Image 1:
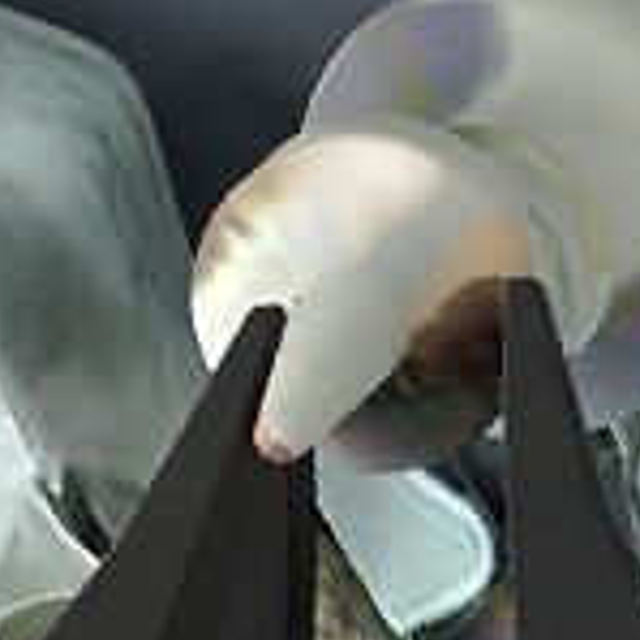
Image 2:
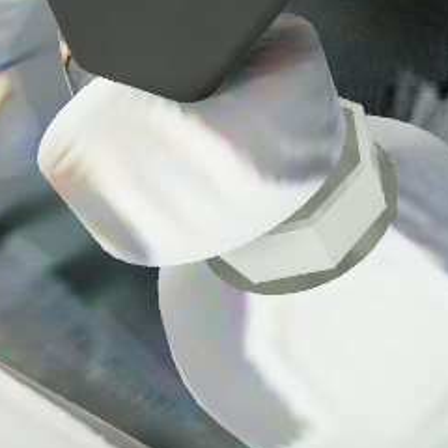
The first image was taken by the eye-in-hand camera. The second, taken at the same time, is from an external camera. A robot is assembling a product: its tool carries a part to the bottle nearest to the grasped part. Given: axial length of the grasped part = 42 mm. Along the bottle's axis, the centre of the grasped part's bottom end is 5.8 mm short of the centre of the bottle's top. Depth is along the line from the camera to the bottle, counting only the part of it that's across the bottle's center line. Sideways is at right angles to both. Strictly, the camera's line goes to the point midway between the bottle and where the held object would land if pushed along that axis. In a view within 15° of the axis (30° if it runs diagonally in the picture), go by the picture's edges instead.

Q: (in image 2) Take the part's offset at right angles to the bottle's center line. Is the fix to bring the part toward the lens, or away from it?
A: Away from the lens, 2.5 mm.

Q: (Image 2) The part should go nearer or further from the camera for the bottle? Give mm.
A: Further, 2.5 mm.

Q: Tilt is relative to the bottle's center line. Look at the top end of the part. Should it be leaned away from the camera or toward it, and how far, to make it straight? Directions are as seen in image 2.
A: Toward the camera, 7 degrees

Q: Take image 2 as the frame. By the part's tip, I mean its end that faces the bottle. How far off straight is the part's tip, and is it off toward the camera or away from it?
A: 7°, toward the camera

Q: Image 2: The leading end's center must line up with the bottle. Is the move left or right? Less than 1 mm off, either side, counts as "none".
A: right

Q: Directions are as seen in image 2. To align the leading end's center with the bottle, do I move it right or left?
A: right

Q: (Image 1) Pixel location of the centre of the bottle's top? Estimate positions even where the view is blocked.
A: [451, 292]

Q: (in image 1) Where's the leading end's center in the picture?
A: [385, 269]

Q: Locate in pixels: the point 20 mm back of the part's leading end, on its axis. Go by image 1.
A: [341, 340]

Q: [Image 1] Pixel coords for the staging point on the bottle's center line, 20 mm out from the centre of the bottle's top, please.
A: [395, 366]

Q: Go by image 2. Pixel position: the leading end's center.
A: [217, 163]

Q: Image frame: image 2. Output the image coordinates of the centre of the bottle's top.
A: [270, 155]

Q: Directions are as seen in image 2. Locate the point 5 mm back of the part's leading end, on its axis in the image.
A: [202, 134]

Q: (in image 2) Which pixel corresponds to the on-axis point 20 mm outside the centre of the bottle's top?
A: [215, 47]

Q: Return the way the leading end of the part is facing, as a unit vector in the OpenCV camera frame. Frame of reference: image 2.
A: [0.33, 0.74, 0.58]

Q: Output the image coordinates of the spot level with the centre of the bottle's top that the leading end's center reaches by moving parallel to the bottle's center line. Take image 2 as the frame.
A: [233, 189]

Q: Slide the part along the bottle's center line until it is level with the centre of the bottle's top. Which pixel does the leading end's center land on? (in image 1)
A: [402, 251]

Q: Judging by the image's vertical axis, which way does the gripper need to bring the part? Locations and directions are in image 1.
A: Down

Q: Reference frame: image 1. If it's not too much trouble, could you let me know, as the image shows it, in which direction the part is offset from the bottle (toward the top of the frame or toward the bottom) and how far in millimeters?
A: Toward the top of the frame, 4.4 mm
